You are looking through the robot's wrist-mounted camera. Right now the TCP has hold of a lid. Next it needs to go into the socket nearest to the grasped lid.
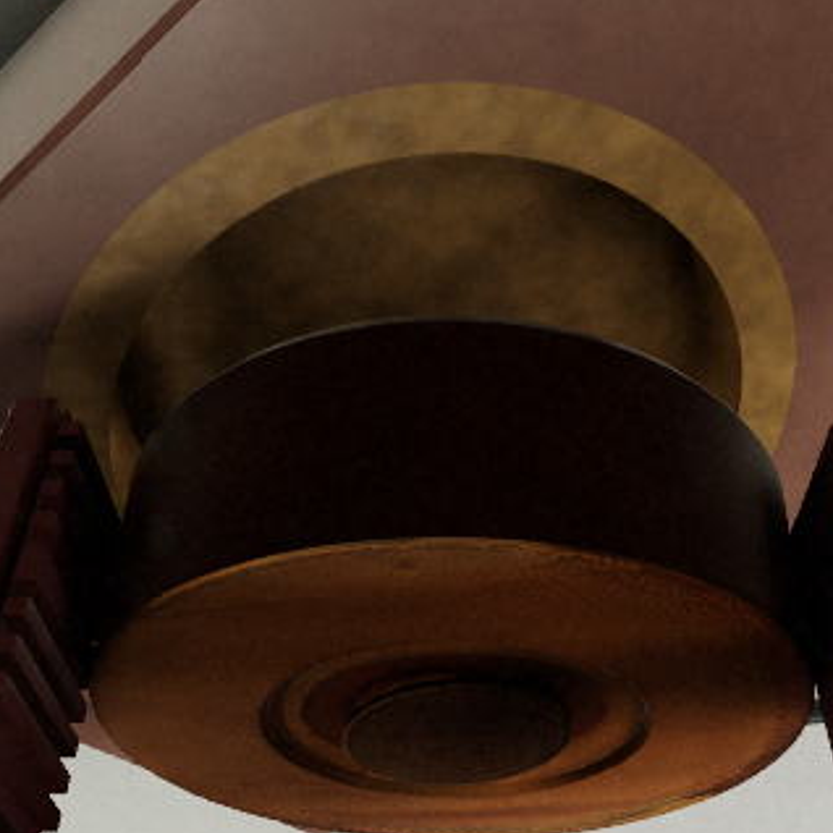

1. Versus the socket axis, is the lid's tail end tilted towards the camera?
No
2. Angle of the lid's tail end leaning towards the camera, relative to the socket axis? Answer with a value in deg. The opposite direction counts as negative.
-10
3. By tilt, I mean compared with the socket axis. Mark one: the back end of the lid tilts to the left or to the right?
left
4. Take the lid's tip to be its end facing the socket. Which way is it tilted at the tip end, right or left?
right
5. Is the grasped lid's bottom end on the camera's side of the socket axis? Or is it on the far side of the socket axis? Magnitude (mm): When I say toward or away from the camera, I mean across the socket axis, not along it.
0.3 mm to the camera's side
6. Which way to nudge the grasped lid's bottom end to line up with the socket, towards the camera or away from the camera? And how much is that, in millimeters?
0.3 mm away
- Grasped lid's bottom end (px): (463, 524)
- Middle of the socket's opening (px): (443, 451)
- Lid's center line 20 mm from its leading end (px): (460, 665)
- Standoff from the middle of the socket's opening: 14.9 mm
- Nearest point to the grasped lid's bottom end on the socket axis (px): (463, 526)
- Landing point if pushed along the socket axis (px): (443, 449)
